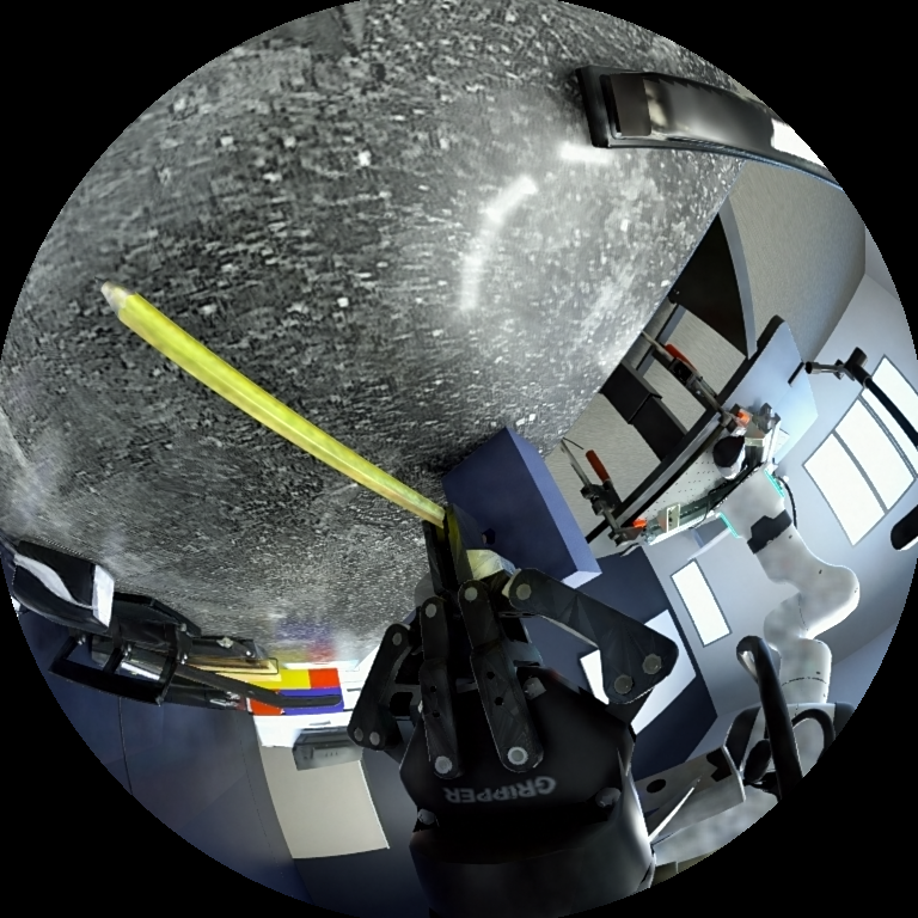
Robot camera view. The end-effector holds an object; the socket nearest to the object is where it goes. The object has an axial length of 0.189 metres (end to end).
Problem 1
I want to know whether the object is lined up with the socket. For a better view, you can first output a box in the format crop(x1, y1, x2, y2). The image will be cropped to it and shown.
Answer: crop(440, 470, 560, 590)
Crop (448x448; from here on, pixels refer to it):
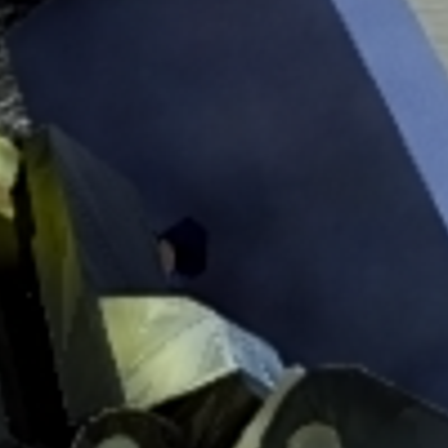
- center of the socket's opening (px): [179, 250]
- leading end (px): [157, 262]
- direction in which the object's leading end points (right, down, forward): [0.52, 0.45, 0.72]
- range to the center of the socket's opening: 17.7 cm
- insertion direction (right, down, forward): [0.66, 0.32, 0.68]
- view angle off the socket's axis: 37.5 degrees
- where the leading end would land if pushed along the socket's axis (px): [174, 265]

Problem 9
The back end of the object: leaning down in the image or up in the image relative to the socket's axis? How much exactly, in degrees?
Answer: Can't tell exactly from this view: somewhere between 12.0 degrees up and 19.0 degrees down. A closer look or another angle would help.

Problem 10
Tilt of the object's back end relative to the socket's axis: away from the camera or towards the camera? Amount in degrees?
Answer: Hard to tell from this view: probably between 11.0 degrees towards and 20.0 degrees away. A closer look or another angle would help.

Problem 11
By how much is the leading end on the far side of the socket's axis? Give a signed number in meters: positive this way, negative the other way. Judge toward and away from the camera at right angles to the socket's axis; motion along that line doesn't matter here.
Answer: 0.0002
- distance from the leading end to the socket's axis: 0.0024 m
